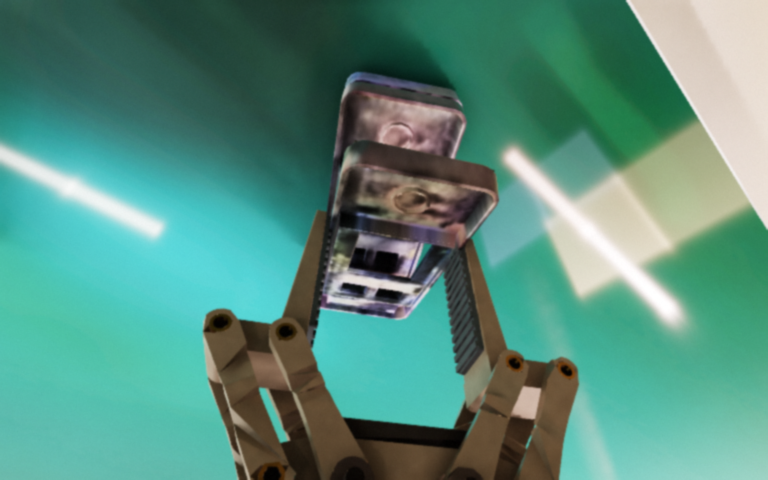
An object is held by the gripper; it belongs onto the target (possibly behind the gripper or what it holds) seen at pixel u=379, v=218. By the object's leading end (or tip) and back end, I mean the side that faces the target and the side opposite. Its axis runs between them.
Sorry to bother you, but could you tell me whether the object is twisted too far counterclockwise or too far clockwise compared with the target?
Clockwise

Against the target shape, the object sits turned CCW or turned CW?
CW

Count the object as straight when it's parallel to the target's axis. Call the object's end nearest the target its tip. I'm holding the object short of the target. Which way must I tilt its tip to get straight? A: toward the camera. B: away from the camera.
B

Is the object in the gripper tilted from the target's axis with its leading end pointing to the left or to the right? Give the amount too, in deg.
4 degrees right

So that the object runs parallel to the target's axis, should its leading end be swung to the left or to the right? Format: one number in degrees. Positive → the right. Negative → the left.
-4

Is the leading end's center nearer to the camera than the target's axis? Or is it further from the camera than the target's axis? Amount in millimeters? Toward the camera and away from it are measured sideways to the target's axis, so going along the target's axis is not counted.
4 mm nearer

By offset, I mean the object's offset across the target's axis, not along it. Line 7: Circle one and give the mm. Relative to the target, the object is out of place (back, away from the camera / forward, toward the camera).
Forward, toward the camera, 4 mm

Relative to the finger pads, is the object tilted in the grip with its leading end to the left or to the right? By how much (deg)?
0 degrees

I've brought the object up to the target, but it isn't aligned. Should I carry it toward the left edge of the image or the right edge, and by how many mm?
The left edge, 3 mm

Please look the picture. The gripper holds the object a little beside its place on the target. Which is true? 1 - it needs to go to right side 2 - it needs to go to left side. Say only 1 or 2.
2

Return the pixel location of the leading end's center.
[385, 243]

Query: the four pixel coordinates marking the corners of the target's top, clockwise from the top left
[342, 87], [472, 112], [404, 302], [315, 291]

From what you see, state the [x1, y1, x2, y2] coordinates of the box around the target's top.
[315, 87, 472, 302]

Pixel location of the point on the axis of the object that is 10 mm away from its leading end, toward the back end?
[384, 261]

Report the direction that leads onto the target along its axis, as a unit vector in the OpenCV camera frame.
[0.00, -0.67, 0.74]

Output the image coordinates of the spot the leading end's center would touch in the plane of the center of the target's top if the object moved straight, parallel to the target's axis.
[385, 212]
